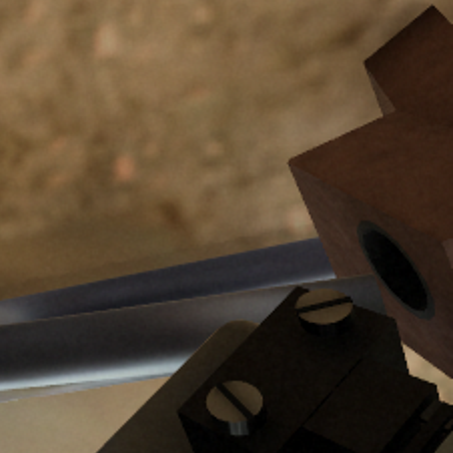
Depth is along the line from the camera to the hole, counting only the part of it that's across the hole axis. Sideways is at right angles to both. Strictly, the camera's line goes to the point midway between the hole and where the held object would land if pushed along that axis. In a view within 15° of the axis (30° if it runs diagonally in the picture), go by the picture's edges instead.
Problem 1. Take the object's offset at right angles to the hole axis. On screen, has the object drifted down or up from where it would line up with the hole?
Down

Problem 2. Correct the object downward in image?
No

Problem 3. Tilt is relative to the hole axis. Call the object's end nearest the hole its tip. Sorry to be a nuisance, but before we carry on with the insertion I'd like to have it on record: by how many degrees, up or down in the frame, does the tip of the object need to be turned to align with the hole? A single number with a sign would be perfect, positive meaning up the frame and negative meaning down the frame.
+17°

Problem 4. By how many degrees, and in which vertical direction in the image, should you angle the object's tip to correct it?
17° up

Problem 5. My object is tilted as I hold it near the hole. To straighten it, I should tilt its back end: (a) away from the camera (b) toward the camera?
b
